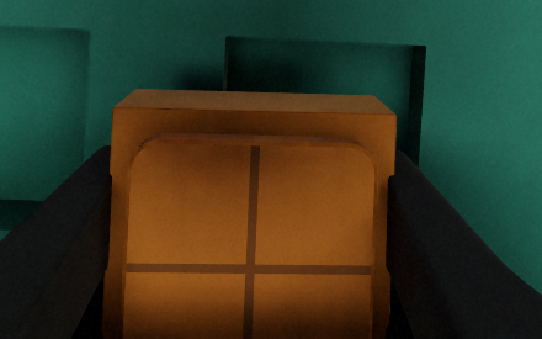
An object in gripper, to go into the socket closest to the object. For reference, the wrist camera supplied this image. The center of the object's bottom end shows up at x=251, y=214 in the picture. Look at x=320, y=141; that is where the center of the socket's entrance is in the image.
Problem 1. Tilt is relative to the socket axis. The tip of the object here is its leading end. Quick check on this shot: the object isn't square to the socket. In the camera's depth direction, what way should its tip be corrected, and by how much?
Toward the camera, 6.2°

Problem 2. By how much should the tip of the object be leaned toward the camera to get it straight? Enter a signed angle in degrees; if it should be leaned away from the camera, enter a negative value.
6.2°

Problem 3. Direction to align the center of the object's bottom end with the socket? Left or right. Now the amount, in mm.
11 mm right

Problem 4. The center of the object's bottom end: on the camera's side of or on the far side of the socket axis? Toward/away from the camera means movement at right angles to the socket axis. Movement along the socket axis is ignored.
far side

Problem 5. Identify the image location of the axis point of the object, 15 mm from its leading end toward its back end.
x=250, y=245

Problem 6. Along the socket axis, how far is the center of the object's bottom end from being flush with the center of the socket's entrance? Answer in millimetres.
29 mm

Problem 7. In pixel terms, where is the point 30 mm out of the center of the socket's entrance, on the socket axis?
x=332, y=202

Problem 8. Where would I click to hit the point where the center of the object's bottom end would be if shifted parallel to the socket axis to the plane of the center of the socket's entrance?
x=255, y=152

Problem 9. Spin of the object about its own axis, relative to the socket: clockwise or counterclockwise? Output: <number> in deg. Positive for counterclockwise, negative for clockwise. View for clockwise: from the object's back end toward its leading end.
0.8

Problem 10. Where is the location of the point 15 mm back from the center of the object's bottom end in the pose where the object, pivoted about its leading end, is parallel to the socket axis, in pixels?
x=247, y=260

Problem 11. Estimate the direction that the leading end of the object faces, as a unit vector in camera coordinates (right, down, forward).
[-0.10, 0.05, 0.99]

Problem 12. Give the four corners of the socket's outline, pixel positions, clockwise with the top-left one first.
x=225, y=36, x=426, y=45, x=413, y=243, x=214, y=236
